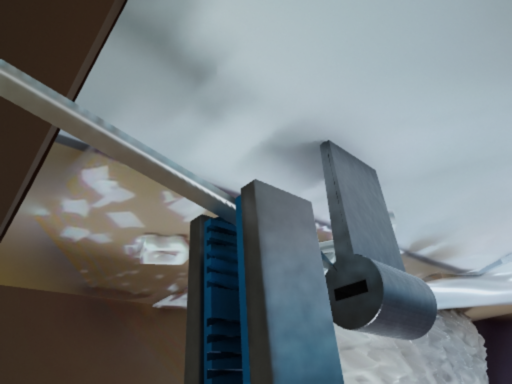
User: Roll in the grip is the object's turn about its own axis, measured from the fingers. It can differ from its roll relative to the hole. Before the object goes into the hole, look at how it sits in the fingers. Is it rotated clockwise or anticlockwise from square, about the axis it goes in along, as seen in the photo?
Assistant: It's rotated clockwise from square.
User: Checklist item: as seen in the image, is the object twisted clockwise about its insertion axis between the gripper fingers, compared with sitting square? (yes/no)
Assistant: Yes
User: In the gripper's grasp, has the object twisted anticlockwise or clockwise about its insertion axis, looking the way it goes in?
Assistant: Clockwise
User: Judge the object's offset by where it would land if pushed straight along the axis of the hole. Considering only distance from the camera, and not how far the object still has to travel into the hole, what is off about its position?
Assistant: It is too close to the camera
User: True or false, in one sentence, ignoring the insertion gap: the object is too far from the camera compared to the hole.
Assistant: False, it is not too far from the camera.
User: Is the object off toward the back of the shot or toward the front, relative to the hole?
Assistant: Toward the front
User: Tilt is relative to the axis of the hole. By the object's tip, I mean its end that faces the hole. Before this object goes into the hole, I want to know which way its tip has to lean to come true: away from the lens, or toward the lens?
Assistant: Away from the lens
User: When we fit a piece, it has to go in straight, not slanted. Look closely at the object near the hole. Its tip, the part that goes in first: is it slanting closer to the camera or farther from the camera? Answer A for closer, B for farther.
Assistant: A
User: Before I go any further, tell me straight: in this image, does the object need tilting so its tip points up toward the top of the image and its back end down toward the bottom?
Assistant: Yes
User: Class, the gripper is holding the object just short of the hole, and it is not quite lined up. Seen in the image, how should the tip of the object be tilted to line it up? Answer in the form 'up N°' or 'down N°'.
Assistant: up 9°
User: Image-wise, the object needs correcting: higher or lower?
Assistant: Lower
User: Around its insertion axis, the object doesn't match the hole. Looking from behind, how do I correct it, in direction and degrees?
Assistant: Counter-clockwise by 19°
